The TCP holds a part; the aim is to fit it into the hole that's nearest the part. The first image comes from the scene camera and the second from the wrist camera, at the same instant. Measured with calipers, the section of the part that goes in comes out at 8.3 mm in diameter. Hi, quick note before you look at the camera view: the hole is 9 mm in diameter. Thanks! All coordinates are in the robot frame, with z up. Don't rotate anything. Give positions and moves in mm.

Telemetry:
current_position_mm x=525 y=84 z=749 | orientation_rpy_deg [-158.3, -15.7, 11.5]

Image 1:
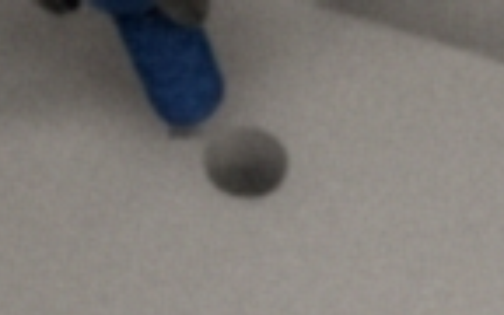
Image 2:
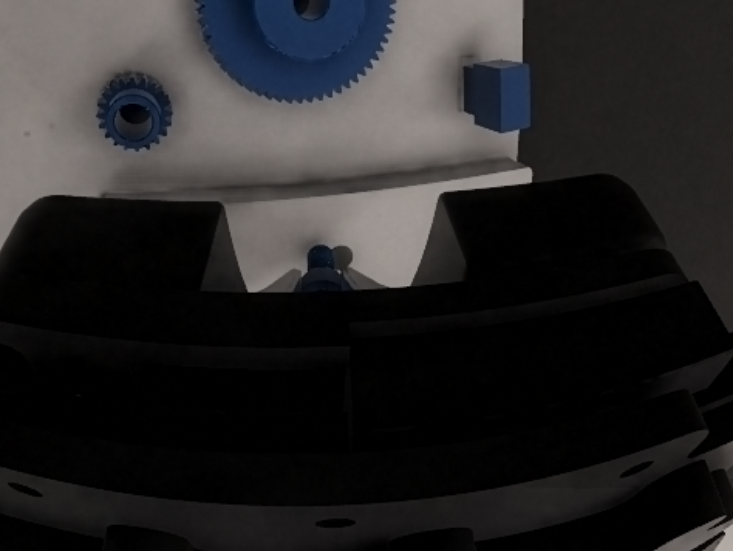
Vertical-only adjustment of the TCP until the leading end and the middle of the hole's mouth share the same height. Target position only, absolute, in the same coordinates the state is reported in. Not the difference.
x=525 y=84 z=746
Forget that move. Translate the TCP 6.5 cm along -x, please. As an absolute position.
x=460 y=84 z=749
